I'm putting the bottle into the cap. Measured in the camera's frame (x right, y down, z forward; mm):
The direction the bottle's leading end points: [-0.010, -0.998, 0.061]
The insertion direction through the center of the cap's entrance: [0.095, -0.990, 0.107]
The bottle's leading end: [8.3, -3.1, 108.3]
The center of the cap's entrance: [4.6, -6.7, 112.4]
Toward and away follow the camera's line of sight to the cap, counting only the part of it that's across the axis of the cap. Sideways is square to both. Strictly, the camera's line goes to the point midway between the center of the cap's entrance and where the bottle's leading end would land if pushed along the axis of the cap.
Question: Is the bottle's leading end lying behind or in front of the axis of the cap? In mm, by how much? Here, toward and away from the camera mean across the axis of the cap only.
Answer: In front, 3.5 mm
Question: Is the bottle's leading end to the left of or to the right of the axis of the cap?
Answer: Right
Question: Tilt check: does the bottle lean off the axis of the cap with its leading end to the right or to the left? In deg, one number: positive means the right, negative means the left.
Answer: -6
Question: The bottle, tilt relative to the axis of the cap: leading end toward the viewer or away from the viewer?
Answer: Toward
